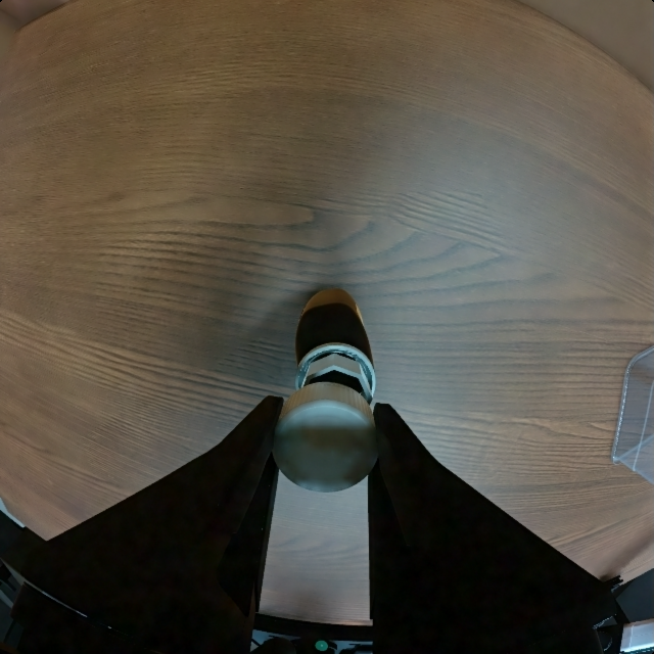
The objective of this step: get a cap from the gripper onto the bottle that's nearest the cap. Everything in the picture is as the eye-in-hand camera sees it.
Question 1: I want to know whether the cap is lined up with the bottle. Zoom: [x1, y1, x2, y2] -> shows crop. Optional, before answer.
[240, 320, 390, 470]
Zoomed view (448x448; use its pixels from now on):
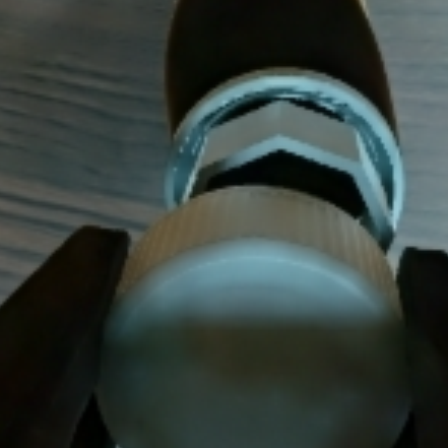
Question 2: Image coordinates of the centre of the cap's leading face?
(257, 320)
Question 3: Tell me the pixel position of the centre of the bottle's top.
(282, 239)
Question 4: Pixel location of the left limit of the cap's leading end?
(114, 312)
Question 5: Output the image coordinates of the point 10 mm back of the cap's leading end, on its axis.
(254, 363)
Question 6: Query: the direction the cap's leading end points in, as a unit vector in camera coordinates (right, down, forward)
[0.02, -0.11, 0.99]
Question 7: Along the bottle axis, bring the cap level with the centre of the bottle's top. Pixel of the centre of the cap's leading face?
(259, 280)
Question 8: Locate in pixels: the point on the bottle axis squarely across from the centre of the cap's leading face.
(282, 277)
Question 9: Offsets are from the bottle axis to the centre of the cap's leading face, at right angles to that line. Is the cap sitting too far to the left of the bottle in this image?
Yes
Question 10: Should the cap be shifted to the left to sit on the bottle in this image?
No
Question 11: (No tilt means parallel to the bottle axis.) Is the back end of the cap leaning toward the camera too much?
Yes
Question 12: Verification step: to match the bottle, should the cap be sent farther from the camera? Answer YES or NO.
NO
